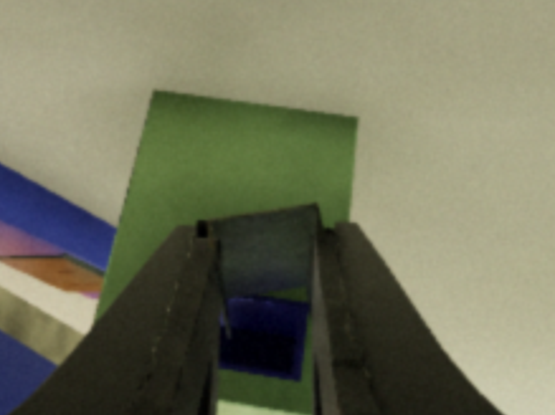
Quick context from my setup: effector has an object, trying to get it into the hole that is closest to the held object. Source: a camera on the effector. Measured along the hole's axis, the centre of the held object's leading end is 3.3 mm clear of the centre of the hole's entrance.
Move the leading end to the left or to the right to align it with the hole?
Left
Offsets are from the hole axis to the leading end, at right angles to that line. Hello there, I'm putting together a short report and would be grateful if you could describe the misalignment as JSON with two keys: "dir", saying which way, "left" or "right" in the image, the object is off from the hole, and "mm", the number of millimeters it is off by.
{"dir": "right", "mm": 4}
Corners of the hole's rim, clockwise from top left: (194, 290), (299, 306), (291, 374), (181, 356)
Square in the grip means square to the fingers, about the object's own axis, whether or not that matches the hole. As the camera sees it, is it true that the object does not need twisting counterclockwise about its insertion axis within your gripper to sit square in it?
Yes
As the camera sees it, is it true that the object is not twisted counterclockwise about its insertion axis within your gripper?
No
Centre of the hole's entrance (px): (241, 331)
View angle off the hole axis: 12 degrees
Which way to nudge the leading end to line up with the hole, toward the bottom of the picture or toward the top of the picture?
Down
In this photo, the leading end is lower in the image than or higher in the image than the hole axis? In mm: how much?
2 mm higher
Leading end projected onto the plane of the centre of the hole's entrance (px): (268, 315)
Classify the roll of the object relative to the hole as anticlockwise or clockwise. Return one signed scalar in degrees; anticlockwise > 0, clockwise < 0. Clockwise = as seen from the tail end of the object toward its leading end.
+17
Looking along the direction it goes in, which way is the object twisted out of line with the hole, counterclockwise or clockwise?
It's twisted 17° counterclockwise out of line.
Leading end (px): (268, 310)
